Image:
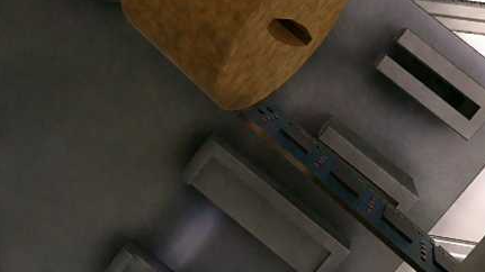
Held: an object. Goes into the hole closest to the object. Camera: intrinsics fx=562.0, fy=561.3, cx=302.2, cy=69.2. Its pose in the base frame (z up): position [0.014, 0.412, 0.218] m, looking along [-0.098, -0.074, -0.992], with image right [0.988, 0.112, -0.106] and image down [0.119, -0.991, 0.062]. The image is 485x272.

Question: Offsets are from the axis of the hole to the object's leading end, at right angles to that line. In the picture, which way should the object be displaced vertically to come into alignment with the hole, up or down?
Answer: Up
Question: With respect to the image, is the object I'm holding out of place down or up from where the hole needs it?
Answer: down
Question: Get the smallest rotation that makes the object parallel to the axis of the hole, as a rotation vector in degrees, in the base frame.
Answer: [-4, -6, 0]
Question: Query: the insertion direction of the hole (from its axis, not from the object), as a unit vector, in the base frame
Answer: [-0.82, 0.52, -0.24]
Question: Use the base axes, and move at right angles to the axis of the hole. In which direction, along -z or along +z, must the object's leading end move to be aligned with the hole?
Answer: -z
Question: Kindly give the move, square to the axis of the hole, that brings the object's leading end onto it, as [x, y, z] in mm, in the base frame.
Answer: [12.0, 14.6, -9.8]
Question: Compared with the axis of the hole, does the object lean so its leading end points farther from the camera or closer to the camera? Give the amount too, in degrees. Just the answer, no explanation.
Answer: 7° closer
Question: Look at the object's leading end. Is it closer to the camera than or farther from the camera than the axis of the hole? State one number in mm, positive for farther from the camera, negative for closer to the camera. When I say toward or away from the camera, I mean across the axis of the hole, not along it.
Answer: -7.1
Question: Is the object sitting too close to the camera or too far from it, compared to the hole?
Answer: Too close
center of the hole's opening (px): x=291, y=33
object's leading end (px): x=258, y=109
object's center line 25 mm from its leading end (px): x=337, y=177
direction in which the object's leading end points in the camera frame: [-0.76, -0.63, 0.17]
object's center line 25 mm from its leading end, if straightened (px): x=334, y=179
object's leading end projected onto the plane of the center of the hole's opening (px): x=232, y=86
